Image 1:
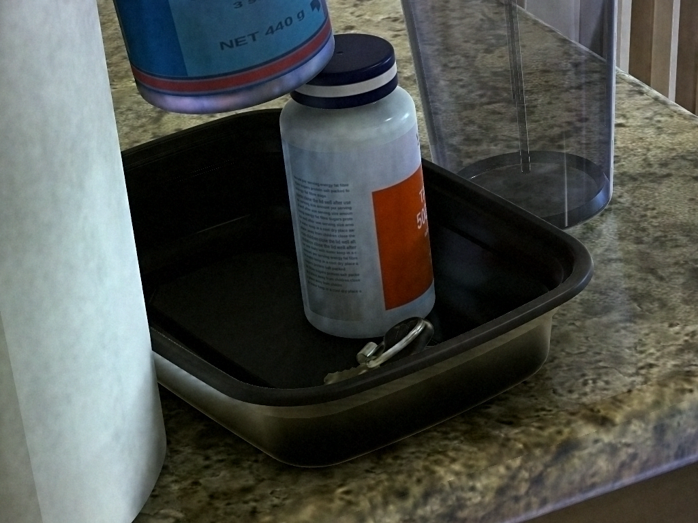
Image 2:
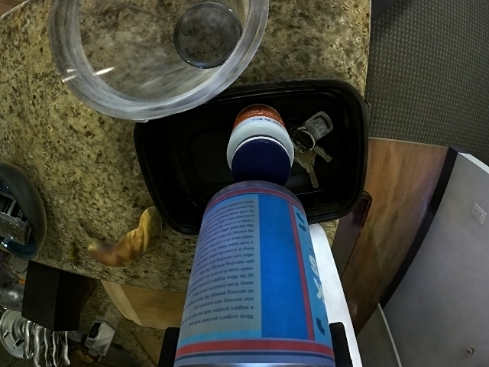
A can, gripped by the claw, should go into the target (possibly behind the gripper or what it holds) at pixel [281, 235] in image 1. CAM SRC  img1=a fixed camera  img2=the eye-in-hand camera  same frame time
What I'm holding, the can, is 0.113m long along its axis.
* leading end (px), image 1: [236, 67]
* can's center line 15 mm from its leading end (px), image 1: [227, 30]
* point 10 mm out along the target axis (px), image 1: [278, 211]
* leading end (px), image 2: [254, 221]
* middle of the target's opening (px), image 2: [253, 168]
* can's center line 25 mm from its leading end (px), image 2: [254, 247]
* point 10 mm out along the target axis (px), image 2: [253, 172]
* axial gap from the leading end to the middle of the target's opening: 70.4 mm
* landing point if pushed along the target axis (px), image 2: [254, 176]
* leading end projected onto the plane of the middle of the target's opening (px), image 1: [261, 243]
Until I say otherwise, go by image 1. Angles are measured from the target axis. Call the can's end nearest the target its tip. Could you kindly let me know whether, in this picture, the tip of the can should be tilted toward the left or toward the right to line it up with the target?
The tip should be tilted toward the left.
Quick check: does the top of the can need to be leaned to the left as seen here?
No.
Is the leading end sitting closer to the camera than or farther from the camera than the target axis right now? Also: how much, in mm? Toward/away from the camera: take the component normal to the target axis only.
4.3 mm closer
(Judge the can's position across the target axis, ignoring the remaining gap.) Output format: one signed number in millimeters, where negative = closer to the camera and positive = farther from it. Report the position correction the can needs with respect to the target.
4.3
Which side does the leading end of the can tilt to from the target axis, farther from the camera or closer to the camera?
farther
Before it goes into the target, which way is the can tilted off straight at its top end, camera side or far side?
Camera side
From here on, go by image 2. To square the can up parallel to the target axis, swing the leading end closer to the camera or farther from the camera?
farther
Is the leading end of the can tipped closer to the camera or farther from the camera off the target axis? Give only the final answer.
closer
